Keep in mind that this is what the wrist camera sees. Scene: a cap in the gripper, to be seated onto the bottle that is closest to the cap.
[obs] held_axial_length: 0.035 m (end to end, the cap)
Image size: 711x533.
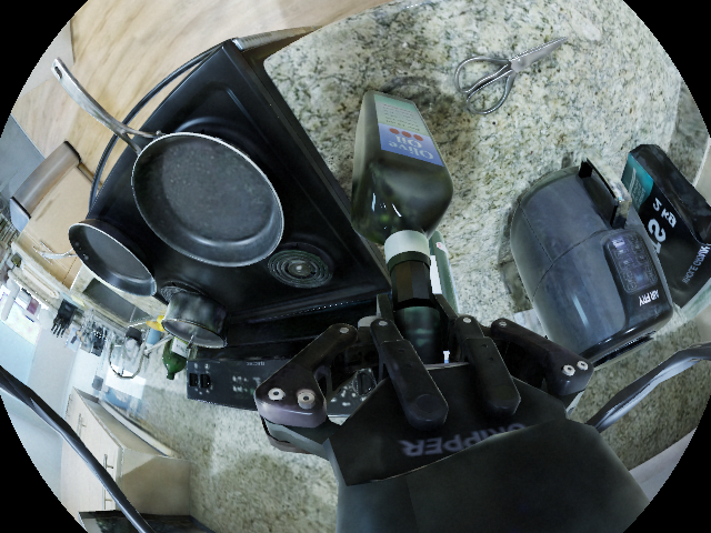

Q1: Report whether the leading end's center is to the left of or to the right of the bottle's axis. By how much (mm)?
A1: 1 mm left
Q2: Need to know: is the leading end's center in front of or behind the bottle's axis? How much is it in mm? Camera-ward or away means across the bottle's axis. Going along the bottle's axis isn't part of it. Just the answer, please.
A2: 0 mm
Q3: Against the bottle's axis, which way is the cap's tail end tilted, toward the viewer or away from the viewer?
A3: Away
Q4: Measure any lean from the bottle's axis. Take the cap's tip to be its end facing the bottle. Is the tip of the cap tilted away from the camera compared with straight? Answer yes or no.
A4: no
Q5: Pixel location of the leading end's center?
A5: (413, 316)
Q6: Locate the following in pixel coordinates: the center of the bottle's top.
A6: (413, 307)
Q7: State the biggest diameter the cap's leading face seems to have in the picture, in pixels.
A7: 51
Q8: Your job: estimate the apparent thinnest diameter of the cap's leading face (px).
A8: 18
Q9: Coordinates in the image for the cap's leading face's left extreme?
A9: (388, 319)
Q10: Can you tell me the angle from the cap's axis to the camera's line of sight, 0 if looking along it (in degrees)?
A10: 69.0
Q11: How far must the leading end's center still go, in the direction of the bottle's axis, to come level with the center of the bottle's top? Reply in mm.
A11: 6 mm
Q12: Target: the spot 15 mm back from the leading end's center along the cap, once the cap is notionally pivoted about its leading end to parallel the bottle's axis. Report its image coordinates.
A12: (416, 340)
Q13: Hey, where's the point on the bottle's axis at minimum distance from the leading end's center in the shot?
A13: (414, 316)
